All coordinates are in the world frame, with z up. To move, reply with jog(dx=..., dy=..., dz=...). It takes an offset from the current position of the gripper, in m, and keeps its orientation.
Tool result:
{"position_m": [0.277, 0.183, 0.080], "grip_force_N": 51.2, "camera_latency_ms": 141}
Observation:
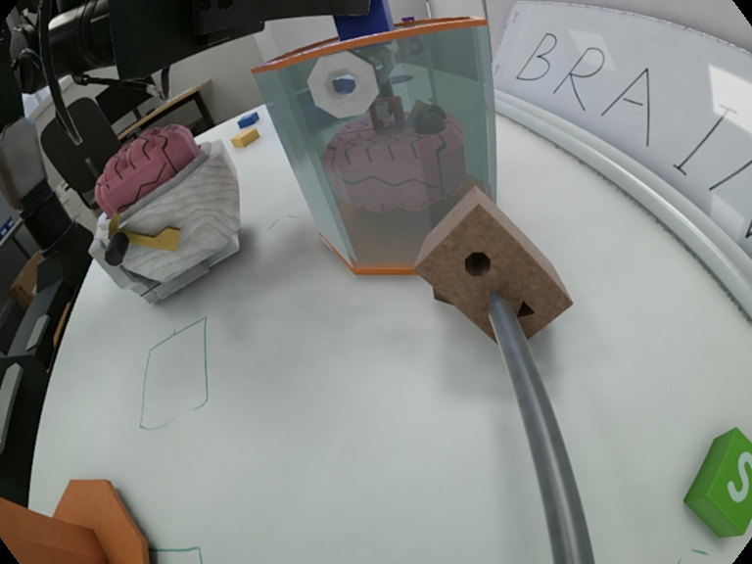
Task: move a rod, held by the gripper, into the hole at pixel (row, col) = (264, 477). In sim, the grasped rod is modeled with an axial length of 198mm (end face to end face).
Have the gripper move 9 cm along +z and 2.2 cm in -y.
jog(dx=0.000, dy=-0.022, dz=0.090)
